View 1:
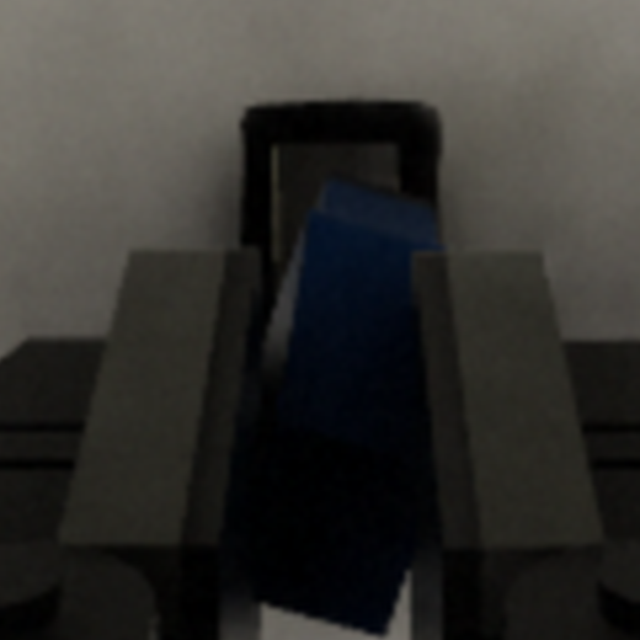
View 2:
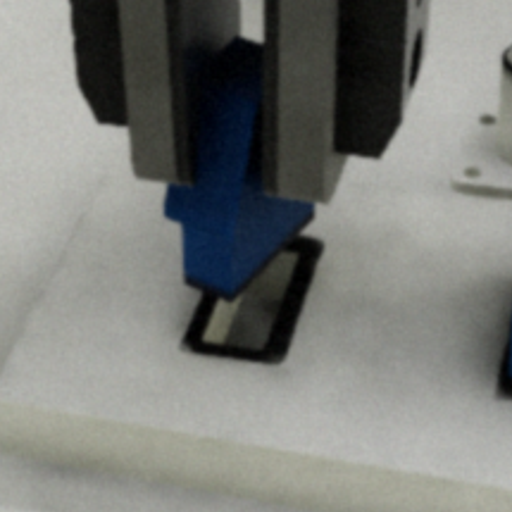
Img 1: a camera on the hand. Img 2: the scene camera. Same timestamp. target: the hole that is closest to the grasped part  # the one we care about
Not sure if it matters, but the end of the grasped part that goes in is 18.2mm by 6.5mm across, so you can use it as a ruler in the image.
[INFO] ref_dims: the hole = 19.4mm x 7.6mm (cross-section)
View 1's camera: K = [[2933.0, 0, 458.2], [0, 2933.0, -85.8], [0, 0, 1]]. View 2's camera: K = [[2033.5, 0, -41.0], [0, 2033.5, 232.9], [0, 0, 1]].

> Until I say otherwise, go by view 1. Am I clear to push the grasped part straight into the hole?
Not yet. Turn the grasped part 18 degrees counterclockwise, as seen from its rear end. Then slide it straight in.

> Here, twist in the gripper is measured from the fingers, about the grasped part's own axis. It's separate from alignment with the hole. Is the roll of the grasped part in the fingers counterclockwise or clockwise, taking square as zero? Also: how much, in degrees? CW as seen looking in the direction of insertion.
clockwise, 18 degrees
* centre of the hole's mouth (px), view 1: (336, 294)
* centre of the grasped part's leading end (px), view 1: (332, 325)
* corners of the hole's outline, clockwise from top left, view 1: (271, 142), (398, 141), (400, 442), (276, 444)
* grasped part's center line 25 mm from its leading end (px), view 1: (330, 524)
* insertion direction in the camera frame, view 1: [-0.03, -0.24, 0.97]
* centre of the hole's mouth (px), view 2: (251, 293)
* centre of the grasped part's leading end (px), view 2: (250, 249)
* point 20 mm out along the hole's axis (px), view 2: (248, 156)
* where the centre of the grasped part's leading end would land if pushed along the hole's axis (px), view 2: (251, 290)
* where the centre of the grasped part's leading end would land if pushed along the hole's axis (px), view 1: (333, 286)

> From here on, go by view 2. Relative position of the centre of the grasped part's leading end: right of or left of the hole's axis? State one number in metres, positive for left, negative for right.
0.0000
